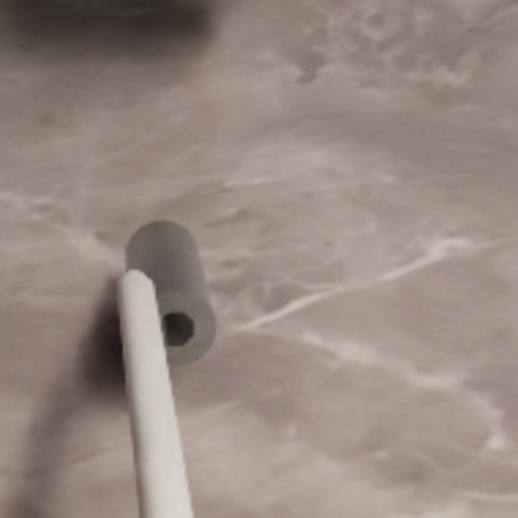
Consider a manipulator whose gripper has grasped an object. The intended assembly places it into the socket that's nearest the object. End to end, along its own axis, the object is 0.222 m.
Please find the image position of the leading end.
(133, 274)
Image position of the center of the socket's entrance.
(175, 329)
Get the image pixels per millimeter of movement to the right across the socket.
5.5
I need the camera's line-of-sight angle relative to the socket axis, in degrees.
24
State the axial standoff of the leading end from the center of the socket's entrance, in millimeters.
3.3
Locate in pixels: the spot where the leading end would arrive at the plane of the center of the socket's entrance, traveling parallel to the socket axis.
(132, 267)
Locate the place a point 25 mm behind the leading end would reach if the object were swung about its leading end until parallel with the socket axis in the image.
(141, 334)
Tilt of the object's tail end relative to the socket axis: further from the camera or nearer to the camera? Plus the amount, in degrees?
4° nearer
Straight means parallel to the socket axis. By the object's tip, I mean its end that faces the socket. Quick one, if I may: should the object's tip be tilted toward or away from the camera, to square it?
Toward
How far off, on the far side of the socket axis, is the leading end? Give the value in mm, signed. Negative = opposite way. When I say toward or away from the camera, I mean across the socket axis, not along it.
-12.9
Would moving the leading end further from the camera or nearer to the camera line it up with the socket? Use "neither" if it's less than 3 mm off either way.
further
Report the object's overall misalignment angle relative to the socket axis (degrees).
4
